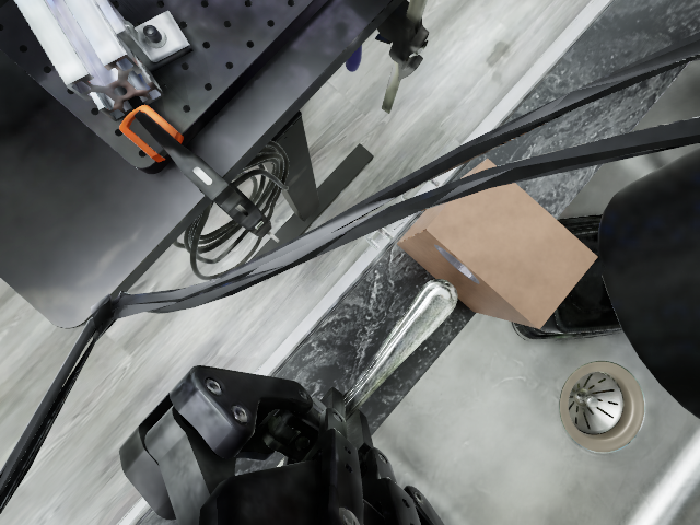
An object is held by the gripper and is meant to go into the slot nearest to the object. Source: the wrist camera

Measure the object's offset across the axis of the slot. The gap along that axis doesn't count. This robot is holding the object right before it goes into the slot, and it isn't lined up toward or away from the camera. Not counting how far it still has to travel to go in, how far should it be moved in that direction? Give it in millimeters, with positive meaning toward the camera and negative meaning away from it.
+9.0 mm
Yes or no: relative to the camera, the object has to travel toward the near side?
Yes
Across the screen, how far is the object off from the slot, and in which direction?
4.5 mm to the right
